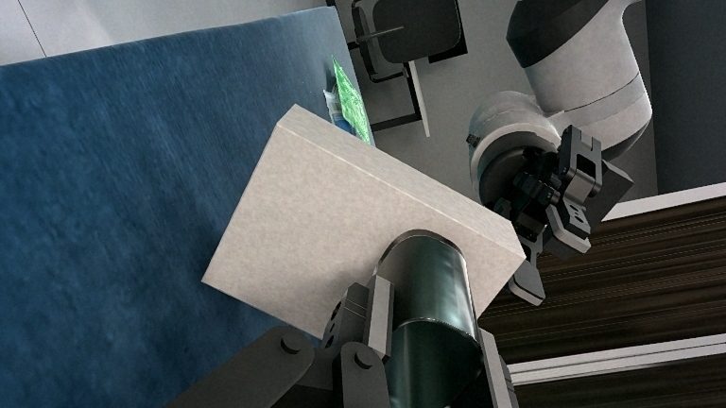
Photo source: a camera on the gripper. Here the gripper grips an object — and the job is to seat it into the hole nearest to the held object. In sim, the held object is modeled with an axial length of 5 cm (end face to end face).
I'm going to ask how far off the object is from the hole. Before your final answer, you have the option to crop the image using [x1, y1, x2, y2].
[350, 148, 610, 408]
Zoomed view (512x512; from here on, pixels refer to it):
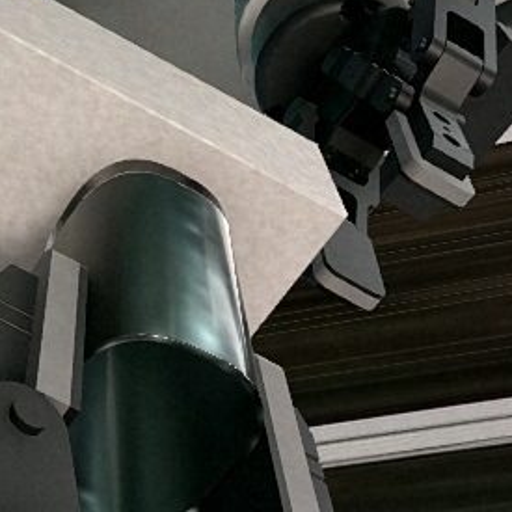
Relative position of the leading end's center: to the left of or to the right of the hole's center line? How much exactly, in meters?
Right, 0.0003 m
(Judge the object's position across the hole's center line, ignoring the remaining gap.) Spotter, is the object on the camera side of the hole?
Yes
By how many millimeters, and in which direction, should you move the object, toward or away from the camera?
4.7 mm away from the camera
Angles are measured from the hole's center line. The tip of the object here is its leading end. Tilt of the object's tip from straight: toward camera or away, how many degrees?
Toward, 2°
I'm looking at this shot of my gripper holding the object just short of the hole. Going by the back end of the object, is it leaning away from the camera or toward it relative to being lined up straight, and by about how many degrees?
Away from the camera, 2°
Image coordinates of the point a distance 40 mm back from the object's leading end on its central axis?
[138, 395]
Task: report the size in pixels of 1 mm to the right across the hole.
4.9
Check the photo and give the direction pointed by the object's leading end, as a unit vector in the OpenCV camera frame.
[0.09, -0.42, 0.90]
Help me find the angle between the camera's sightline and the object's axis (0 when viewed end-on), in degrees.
33°
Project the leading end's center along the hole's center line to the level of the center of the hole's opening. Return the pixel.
[134, 225]
